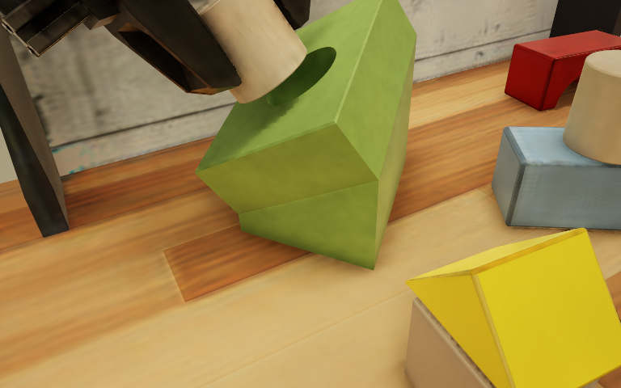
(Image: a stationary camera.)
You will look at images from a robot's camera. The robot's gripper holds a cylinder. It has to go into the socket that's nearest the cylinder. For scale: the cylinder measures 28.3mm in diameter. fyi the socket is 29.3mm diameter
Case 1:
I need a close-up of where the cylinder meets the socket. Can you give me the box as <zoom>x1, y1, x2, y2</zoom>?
<zoom>140, 0, 380, 240</zoom>
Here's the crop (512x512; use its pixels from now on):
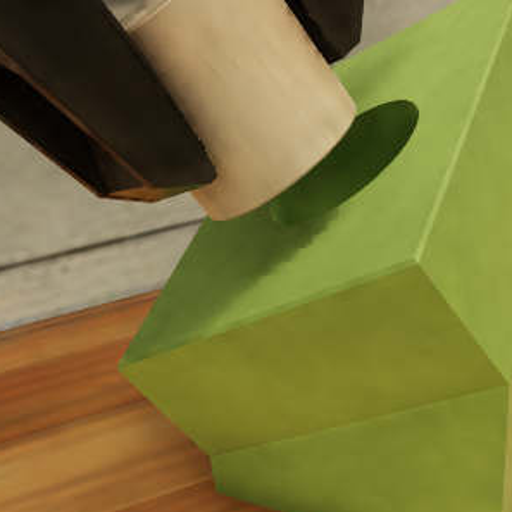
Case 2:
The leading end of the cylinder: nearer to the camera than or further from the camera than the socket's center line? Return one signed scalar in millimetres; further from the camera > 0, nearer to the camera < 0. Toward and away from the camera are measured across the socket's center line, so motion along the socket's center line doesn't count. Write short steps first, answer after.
Leading end at (282, 162), socket at (342, 161)
Gap along the axis ≈ 7.6 mm
Pushed straight in, it lands at (311, 198)
Its miss has a component of 9.9 px nearer to the camera
Scale that way ≈ 2.21 px/mm
Offset = 9.9 / 2.21 = 4.5 mm
Answer: -4.5
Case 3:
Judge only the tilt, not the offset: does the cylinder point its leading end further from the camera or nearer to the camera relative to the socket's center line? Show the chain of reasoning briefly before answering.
Leading end at (282, 162)
20 mm back along its center line: (200, 52)
If it were straight, that would be at (198, 55)
The difference has a component of 1.9 px further from the camera
At about 1.41 px/mm, that's 1.9 / 1.41 = 1.3 mm
Its back end leans asin(1.3 / 20) = 4° that way, so its leading end points nearer to the camera
Answer: nearer
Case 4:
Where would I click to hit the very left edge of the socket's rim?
(272, 218)
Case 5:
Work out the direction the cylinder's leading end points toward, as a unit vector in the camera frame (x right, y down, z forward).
[0.56, 0.68, 0.47]
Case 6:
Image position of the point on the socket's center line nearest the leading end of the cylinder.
(314, 124)
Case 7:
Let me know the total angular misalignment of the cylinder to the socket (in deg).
4 deg
